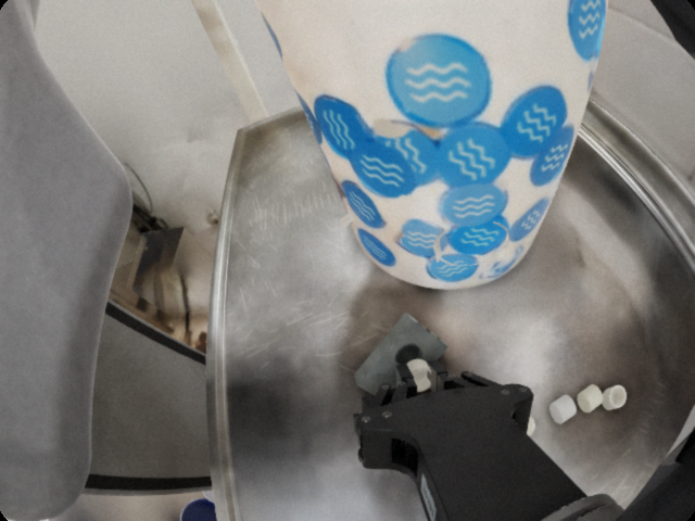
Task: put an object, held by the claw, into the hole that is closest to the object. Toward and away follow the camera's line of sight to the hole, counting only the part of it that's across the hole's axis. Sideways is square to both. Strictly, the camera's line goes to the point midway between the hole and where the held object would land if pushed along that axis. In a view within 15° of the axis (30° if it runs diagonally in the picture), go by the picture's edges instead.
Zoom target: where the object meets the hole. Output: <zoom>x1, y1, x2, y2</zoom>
<zoom>380, 320, 490, 430</zoom>
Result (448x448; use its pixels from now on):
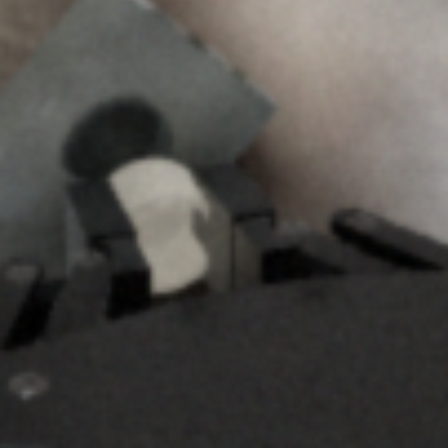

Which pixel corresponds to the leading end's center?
(145,204)

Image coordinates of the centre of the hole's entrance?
(118,150)

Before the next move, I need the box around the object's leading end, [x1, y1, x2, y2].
[91, 155, 198, 251]

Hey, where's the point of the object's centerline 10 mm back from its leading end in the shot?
(159,232)

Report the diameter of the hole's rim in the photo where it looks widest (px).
116 px

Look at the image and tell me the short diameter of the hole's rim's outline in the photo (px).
98 px

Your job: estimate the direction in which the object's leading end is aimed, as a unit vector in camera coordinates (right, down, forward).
[-0.03, -0.13, 0.99]

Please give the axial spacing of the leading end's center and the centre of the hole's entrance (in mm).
0.6 mm

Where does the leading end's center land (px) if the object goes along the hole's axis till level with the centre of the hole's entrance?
(144,203)

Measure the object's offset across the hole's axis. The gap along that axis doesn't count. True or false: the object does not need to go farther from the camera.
True

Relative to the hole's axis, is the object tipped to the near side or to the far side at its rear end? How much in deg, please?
0°

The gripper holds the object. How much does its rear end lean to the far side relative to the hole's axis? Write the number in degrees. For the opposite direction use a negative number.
0

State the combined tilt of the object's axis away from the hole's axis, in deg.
3°
